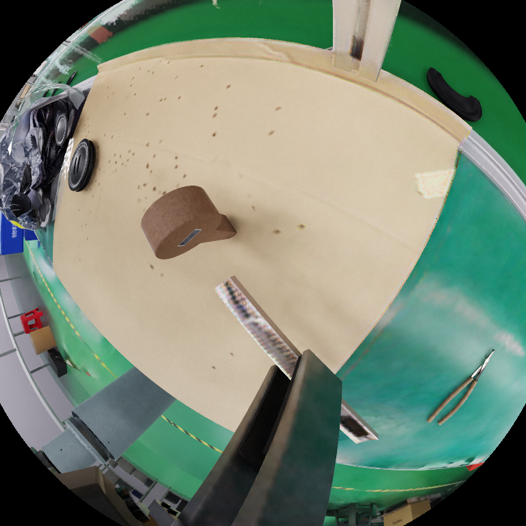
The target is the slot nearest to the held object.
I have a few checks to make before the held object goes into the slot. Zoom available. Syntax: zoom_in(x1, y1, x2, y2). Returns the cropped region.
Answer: zoom_in(120, 190, 320, 390)
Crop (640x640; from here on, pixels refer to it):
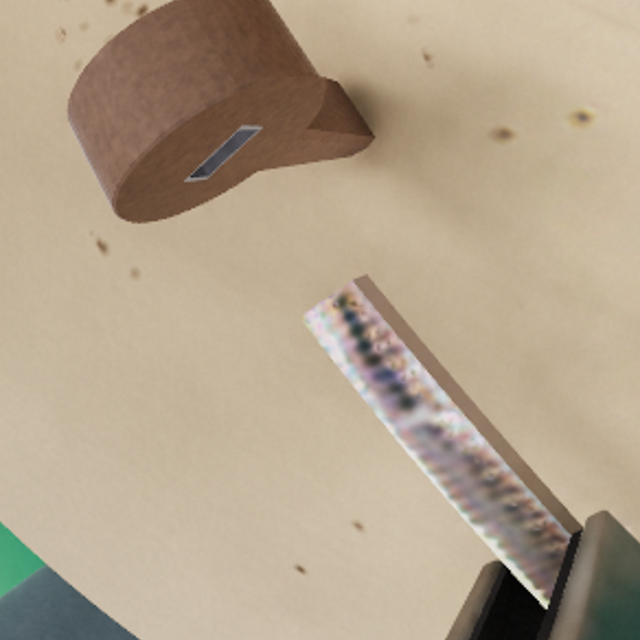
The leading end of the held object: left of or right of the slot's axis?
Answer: Right
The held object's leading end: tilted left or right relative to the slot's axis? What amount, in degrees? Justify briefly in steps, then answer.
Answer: Leading end at (329, 291)
50 mm back along its center line: (531, 536)
If it were straight, that would be at (508, 544)
The difference has a component of 22.1 px right
At about 6.23 px/mm, that's 22.1 / 6.23 = 3.5 mm
Its tail end leans asin(3.5 / 50) = 4° that way, so its leading end points left
So: Left, 4°
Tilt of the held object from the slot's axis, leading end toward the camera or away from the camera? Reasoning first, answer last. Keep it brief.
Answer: If it were straight, the held object would be seen about 86° from end-on
It's seen about 82° from end-on
Its tail end leans 86 - 82 = 4° toward the camera, so its leading end points away from the camera
So: Away
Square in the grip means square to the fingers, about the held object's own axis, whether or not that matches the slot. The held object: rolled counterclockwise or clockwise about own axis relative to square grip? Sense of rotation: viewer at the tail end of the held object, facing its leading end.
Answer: Clockwise
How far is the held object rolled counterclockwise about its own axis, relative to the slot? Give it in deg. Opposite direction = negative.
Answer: 6
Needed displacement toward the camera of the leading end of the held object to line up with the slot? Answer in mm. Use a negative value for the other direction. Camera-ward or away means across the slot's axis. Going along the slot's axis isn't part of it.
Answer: -6.6
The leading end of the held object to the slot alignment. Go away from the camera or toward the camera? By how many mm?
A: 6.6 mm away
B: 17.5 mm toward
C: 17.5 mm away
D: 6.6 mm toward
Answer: A
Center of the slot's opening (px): (223, 154)
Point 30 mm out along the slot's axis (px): (316, 301)
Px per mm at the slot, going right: 5.8
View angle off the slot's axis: 71°
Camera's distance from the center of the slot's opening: 11.5 cm
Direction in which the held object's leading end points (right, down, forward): [-0.63, -0.77, 0.09]
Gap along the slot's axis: 30.4 mm
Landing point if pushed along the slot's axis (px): (229, 134)
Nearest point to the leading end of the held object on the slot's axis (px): (317, 303)
